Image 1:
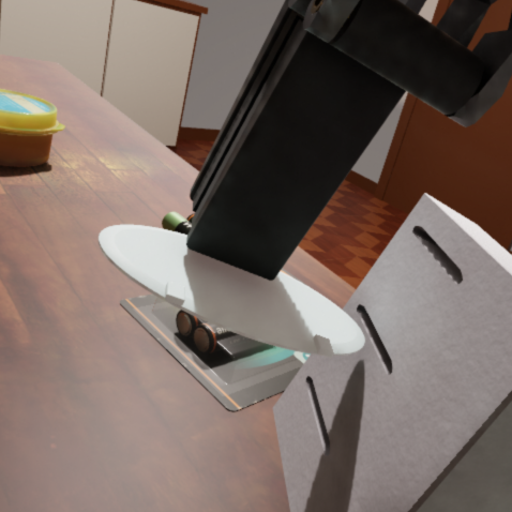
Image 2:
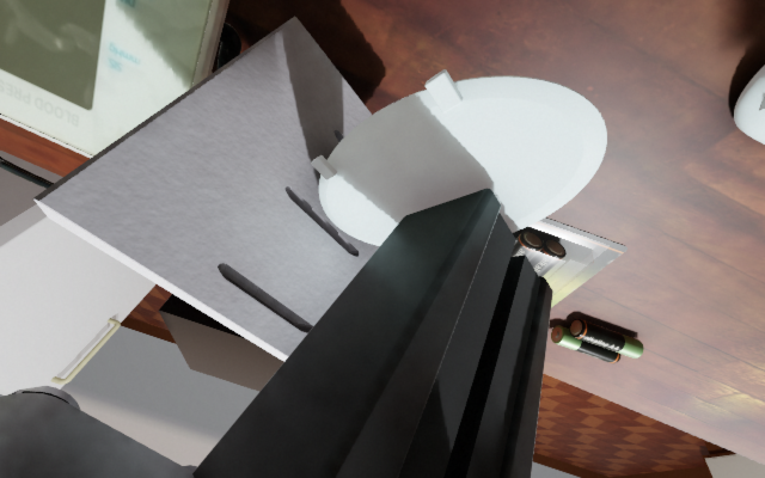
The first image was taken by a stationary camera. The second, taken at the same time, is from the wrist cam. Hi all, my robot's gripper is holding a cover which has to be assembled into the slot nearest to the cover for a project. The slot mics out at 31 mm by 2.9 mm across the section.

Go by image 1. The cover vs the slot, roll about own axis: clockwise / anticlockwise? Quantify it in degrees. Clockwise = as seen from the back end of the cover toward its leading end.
1° clockwise
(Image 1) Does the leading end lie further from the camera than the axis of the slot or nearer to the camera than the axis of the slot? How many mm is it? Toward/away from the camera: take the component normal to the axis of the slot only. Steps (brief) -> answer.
Image 1: leading end at [362, 334], slot at [373, 335]
Image 2: leading end at [334, 222], slot at [324, 224]
Let g be the gap along the axis, d the offset away from image 1's camera, and s the offset downward in image 1
s ≈ 0.9 mm
In image 1 it looks 2.7 mm out along the axis: 0.86 g + 0.52 d = 2.7
In image 2 it looks 0.4 mm across the axis (down is positive): 0.55 d - 0.83 s = 0.4
Solving: g = 1.9 mm, d = 2.1 mm
Final answer: 2.1 mm further
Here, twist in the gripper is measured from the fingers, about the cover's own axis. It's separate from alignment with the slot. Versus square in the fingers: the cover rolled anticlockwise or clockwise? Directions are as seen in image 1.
anticlockwise
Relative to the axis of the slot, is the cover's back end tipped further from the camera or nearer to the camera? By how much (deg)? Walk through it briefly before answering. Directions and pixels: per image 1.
Leading end at [362, 334]
50 mm back along its center line: [181, 266]
If it were straight, that would be at [187, 254]
The difference has a component of 0.5 px further from the camera
At about 0.83 px/mm, that's 0.5 / 0.83 = 0.6 mm
Its back end leans asin(0.6 / 50) = 1° that way, so its leading end points nearer to the camera
Final answer: 1° further
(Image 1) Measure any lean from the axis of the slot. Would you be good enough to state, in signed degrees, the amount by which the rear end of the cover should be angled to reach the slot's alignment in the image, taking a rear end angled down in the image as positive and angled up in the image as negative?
-3°
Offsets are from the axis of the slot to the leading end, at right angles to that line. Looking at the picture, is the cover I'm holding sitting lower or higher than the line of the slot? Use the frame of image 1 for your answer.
lower
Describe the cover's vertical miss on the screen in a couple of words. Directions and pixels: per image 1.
Too far down
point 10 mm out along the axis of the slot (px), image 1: [342, 321]
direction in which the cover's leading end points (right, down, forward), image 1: [0.85, 0.37, 0.38]
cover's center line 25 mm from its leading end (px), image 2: [392, 201]
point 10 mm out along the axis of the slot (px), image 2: [343, 218]
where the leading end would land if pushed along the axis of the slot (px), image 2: [331, 223]
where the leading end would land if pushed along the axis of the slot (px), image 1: [368, 337]
